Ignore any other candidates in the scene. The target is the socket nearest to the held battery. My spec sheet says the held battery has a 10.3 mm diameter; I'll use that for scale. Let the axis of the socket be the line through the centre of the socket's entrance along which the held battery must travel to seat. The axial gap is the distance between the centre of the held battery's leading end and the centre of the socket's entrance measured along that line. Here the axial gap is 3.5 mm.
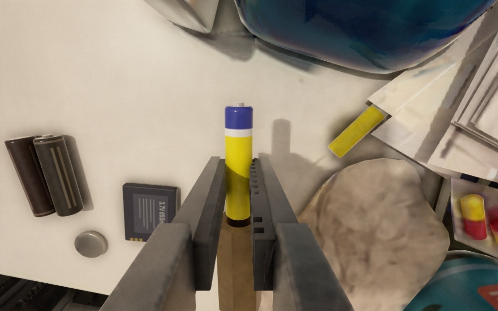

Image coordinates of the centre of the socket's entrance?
x=239, y=220

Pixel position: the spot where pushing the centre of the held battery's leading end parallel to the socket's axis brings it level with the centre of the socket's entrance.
x=238, y=222

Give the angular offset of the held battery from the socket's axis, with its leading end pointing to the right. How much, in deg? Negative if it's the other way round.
-0.9

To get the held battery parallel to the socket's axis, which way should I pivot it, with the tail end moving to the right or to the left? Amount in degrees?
left, 0.9°

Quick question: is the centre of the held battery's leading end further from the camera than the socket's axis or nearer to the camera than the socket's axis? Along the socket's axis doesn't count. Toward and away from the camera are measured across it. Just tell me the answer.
nearer

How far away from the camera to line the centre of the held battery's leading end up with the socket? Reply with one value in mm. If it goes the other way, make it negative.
2.0

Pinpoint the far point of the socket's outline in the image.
x=239, y=213

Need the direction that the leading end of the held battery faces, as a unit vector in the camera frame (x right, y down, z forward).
[-0.01, 0.97, 0.26]

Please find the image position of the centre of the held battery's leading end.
x=238, y=214

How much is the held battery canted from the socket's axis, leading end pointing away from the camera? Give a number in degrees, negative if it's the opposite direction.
-1.0
